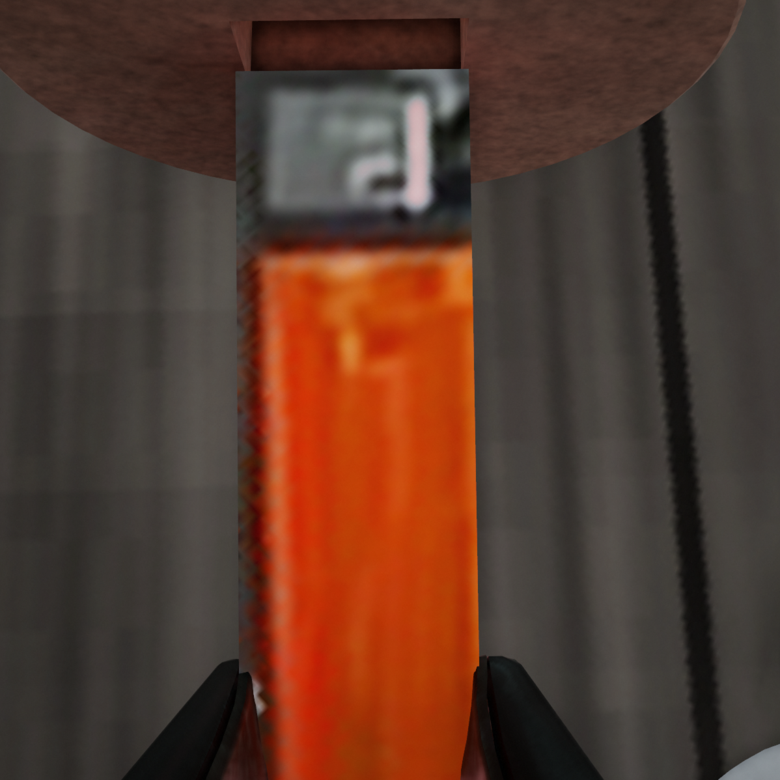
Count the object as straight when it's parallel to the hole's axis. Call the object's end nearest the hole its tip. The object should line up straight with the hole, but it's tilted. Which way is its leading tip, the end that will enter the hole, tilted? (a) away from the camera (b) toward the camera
b
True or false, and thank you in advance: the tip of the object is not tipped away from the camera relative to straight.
True
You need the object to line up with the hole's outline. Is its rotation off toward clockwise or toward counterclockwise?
It's off toward clockwise.
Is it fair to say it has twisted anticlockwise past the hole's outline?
No
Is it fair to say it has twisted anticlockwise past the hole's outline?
No
